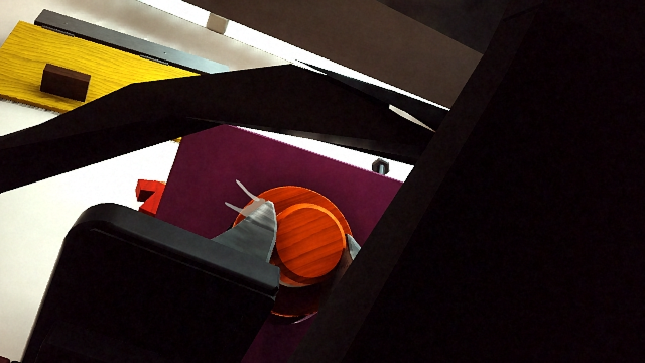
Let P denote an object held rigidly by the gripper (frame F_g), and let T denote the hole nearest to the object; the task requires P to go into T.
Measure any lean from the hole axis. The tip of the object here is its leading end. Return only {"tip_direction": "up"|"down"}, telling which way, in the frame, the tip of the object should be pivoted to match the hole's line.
{"tip_direction": "down"}
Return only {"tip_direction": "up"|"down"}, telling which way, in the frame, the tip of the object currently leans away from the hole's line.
{"tip_direction": "up"}
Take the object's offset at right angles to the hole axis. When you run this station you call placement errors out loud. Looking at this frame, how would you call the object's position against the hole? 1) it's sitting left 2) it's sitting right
2
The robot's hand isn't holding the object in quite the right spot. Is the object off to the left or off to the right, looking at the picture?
It's off to the right.
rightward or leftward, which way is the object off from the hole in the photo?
rightward
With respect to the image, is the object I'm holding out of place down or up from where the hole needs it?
up
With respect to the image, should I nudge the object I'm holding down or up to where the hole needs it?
down
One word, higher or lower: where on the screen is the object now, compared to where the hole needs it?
higher
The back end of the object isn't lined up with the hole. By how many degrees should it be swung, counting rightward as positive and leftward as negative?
-3°
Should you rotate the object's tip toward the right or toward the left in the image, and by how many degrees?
Toward the right, 3°
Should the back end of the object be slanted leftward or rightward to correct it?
It should be slanted leftward.
